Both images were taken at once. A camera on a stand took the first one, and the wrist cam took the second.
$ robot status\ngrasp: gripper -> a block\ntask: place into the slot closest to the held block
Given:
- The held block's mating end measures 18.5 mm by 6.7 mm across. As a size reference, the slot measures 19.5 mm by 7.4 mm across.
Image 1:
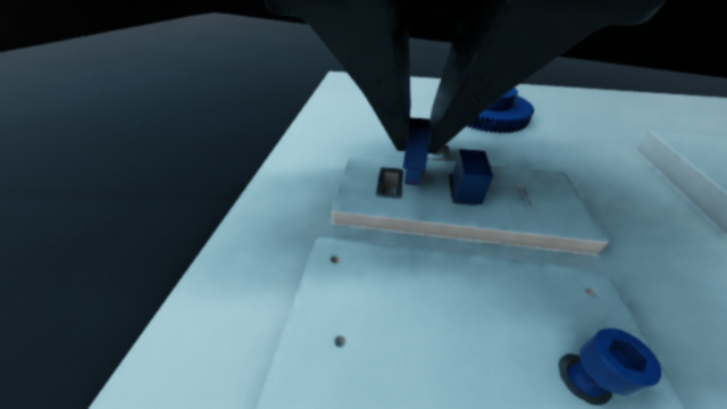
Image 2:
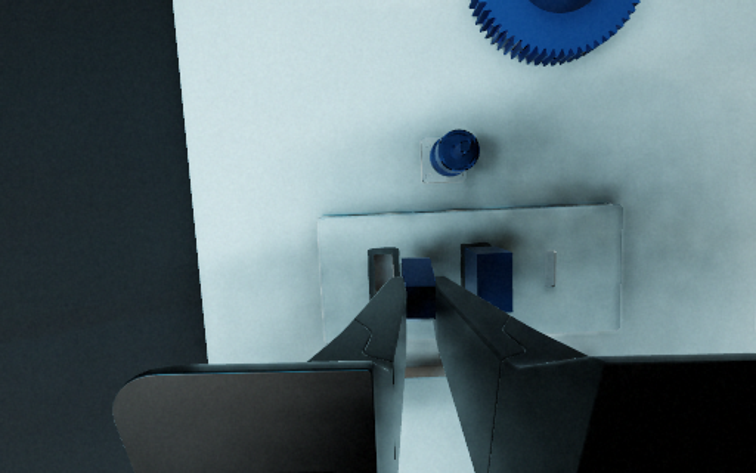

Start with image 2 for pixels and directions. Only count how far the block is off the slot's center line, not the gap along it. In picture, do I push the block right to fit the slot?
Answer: No
